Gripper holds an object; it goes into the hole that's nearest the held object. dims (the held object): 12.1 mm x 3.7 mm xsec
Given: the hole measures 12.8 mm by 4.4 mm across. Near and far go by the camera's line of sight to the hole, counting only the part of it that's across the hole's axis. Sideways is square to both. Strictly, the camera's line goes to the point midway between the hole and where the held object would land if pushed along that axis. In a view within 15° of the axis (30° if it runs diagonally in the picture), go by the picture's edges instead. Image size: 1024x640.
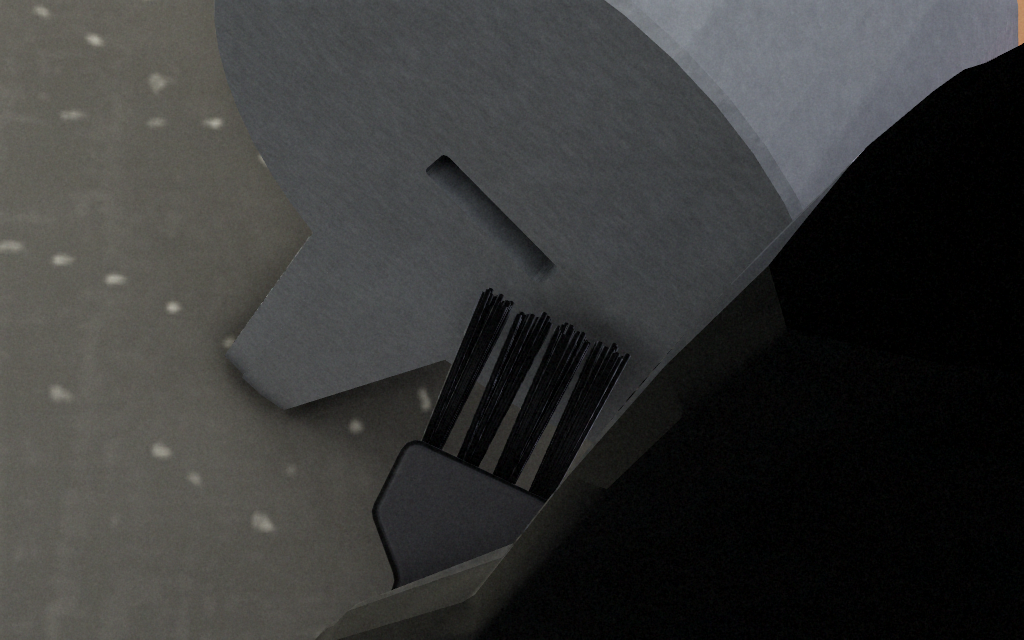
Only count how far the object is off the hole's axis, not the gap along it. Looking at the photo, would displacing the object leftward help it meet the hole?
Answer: Yes

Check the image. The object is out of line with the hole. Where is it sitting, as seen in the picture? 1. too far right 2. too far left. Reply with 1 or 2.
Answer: 1

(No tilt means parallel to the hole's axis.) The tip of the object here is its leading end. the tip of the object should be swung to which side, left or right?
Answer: right

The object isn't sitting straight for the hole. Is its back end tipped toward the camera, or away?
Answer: Away

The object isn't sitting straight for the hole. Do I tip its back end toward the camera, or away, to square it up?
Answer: Toward
